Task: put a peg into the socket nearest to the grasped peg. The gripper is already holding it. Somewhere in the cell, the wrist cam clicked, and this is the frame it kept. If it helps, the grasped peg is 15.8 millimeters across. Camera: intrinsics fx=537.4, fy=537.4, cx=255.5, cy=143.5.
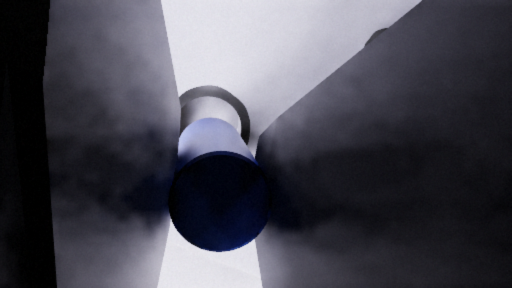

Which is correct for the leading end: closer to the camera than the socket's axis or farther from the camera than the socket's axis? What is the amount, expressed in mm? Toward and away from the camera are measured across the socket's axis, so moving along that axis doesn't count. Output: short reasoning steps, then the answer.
Leading end at [210, 149], socket at [207, 129]
Gap along the axis ≈ 7.6 mm
Pushed straight in, it lands at [208, 140]
Its miss has a component of 10.7 px farther from the camera
Scale that way ≈ 3.77 px/mm
Offset = 10.7 / 3.77 = 2.8 mm
Final answer: Farther, 2.8 mm
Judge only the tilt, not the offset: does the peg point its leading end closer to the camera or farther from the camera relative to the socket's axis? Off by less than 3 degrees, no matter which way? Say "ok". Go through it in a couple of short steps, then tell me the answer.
If it were straight, the peg would be seen about 19° from end-on
It's seen about 10° from end-on
Its tail end leans 19 - 10 = 9° closer to the camera, so its leading end points farther from the camera
Final answer: Farther
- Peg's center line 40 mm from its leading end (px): [218, 189]
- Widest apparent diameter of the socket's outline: 68 px
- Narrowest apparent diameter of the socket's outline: 64 px
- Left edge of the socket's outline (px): [173, 134]
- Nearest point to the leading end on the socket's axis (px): [209, 138]
